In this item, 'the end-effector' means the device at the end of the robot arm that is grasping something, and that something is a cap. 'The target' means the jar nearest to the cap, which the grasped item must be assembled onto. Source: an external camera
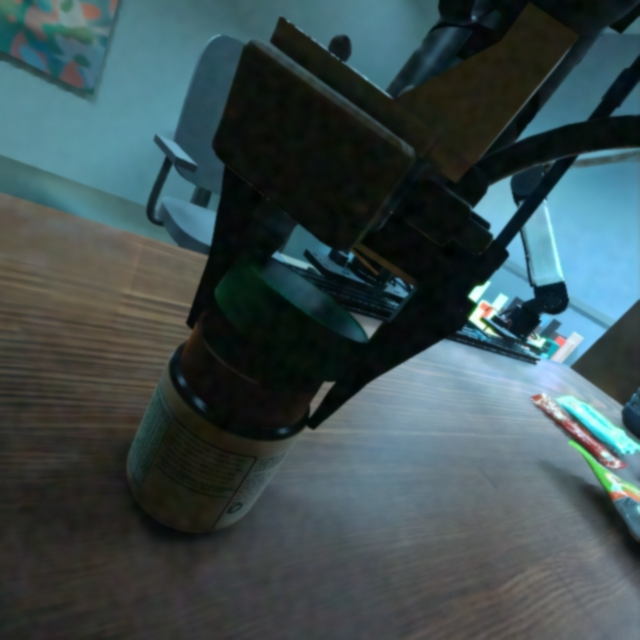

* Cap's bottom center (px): [281, 330]
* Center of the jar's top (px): [264, 345]
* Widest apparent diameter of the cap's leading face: 153 px
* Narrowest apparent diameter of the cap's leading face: 47 px
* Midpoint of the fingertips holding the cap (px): [254, 369]
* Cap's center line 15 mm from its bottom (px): [301, 303]
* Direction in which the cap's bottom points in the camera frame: [-0.59, 0.78, 0.22]
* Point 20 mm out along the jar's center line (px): [286, 307]
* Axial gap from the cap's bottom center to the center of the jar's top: 6 mm
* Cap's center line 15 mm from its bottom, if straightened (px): [297, 302]
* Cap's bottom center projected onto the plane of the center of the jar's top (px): [276, 340]
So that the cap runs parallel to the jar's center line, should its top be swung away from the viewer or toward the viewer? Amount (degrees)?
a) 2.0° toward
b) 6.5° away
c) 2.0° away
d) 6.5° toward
d
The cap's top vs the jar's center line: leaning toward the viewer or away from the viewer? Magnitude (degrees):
6.5° away
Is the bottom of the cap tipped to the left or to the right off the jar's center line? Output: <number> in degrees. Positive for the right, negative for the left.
-6.7
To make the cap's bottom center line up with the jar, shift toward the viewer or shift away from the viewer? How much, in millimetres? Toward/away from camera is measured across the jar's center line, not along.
10 mm toward
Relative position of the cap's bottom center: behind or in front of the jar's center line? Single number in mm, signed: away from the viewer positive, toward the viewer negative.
10
